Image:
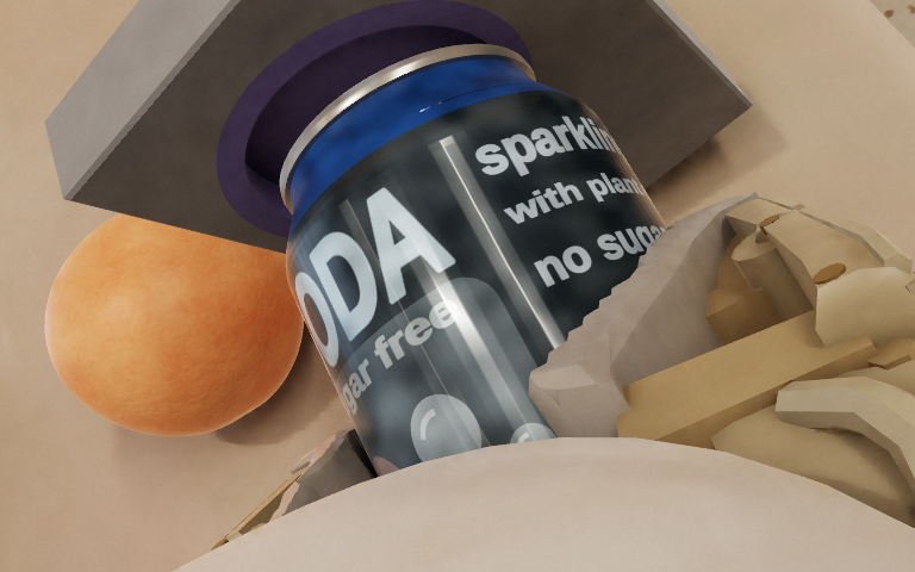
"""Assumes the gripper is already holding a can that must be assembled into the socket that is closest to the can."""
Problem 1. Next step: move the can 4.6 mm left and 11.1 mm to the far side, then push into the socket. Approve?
Not yet. Tilt the can's rear end 9 degrees to the near side, pivoting on its leading end. Then make that move, and slide it straight in.
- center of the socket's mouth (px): x=383, y=137
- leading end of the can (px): x=409, y=139
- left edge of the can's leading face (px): x=286, y=204
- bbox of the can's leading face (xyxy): [277, 41, 531, 218]
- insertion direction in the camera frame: [-0.39, -0.81, 0.45]
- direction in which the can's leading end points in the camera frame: [-0.44, -0.85, 0.30]
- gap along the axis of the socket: 11.7 mm
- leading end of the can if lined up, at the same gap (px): x=403, y=178
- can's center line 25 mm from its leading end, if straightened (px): x=458, y=238
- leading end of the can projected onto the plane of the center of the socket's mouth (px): x=387, y=97
